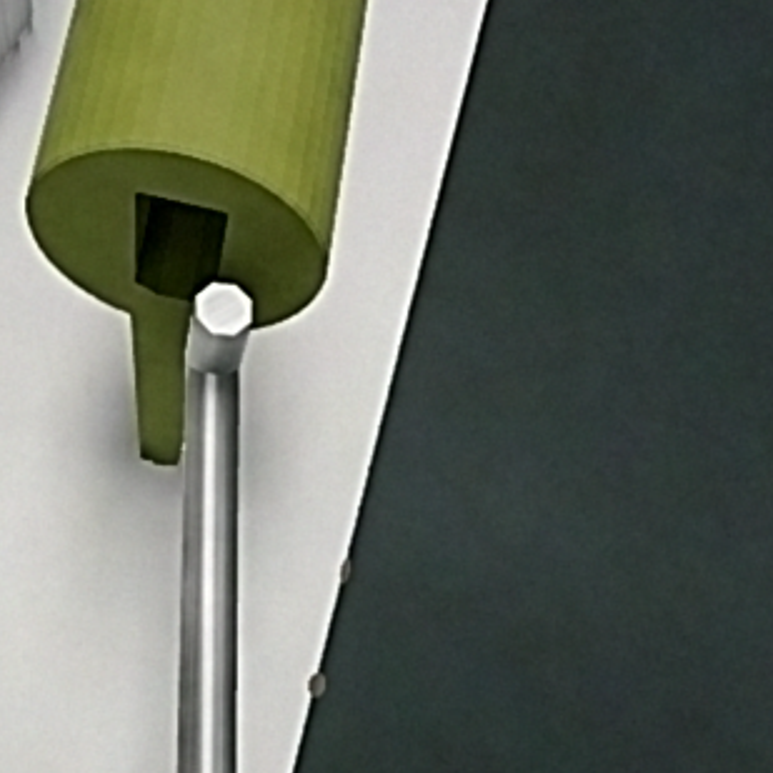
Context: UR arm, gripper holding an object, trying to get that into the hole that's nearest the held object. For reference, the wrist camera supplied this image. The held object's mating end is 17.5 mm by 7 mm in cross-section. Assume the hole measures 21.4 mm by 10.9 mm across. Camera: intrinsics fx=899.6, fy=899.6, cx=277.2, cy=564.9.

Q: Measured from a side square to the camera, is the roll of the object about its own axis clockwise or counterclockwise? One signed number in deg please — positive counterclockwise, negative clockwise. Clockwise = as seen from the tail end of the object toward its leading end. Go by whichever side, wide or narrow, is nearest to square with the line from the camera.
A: -5
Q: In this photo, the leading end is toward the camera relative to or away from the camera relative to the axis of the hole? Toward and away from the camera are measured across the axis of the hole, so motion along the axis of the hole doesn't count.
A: away
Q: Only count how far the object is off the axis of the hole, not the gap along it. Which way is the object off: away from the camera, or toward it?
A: away
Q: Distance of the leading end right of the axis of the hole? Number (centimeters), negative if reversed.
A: +0.64
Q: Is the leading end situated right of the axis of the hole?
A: yes
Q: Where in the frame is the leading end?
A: (216, 318)
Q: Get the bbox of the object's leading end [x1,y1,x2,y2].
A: [188, 281, 247, 349]
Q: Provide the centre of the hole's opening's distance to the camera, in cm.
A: 12.1 cm
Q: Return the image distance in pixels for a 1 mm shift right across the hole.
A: 8.0
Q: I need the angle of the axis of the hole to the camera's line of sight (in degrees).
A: 58°
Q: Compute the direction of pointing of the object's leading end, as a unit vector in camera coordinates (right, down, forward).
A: [0.00, -0.97, 0.24]
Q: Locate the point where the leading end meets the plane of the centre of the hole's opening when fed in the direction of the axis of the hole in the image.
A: (223, 279)
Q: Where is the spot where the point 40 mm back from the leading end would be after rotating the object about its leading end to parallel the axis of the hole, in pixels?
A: (162, 617)
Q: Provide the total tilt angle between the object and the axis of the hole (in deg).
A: 9°
